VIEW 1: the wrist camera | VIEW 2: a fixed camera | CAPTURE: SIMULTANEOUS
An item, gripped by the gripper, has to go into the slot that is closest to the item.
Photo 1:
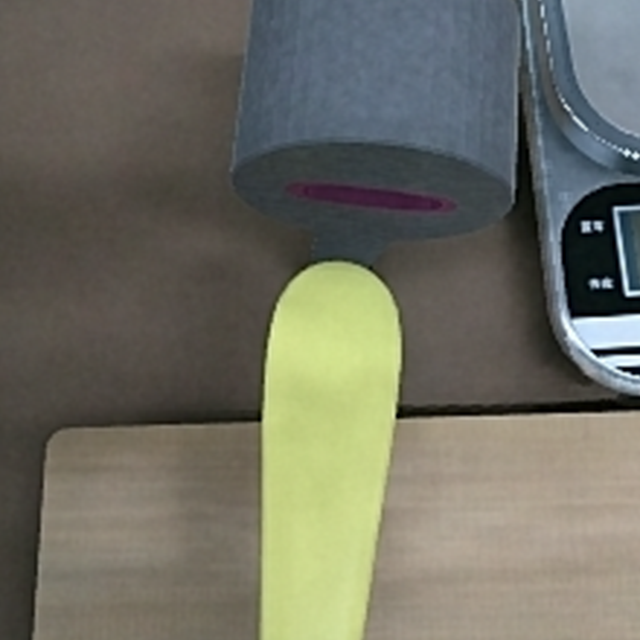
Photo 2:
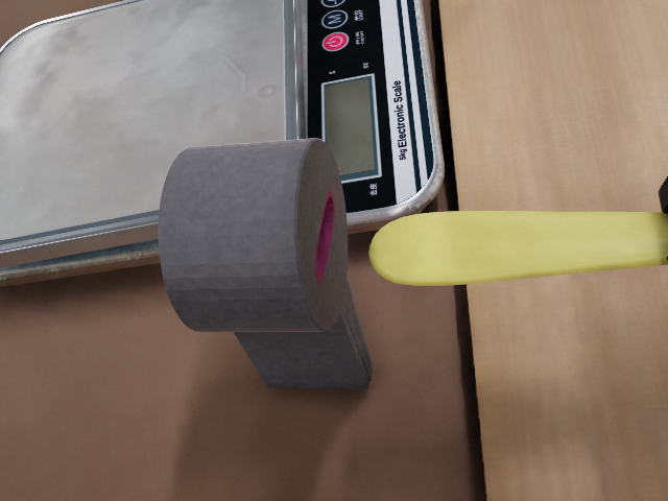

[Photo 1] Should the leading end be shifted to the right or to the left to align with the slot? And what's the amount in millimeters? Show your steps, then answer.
Leading end at (342, 262), slot at (372, 198)
Gap along the axis ≈ 12.1 mm
Pushed straight in, it lands at (347, 199)
Its miss has a component of 24.4 px to the left
Scale that way ≈ 5.49 px/mm
Offset = 24.4 / 5.49 = 4.4 mm
So: right, 4.4 mm
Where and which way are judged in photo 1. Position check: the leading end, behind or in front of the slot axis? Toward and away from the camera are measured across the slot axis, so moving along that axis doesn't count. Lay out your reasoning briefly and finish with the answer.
Photo 1: leading end at (342, 262), slot at (372, 198)
Photo 2: leading end at (369, 250), slot at (325, 234)
Let g be the gap along the axis, d the offset away from photo 1's camera, and s the offset to the right in photo 1
s ≈ -4.4 mm
In photo 1 it looks 11.9 mm out along the axis: 0.94 g + 0.34 d = 11.9
In photo 2 it looks 4.5 mm across the axis (down is positive): 0.59 d - 0.81 s = 4.5
Solving: g = 12.1 mm, d = 1.6 mm
So: behind
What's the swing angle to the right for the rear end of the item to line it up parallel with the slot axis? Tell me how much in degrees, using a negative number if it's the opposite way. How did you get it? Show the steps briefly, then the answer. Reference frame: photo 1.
Leading end at (342, 262)
50 mm back along its center line: (316, 553)
If it were straight, that would be at (318, 553)
The difference has a component of 2.3 px to the left
At about 6.09 px/mm, that's 2.3 / 6.09 = 0.4 mm
Its rear end leans asin(0.4 / 50) = 0° that way
So: 0
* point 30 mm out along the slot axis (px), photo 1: (360, 361)
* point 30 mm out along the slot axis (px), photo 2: (438, 230)
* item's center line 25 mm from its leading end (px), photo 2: (466, 246)
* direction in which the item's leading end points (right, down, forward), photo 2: [-0.96, 0.04, 0.27]
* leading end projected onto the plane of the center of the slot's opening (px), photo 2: (325, 251)
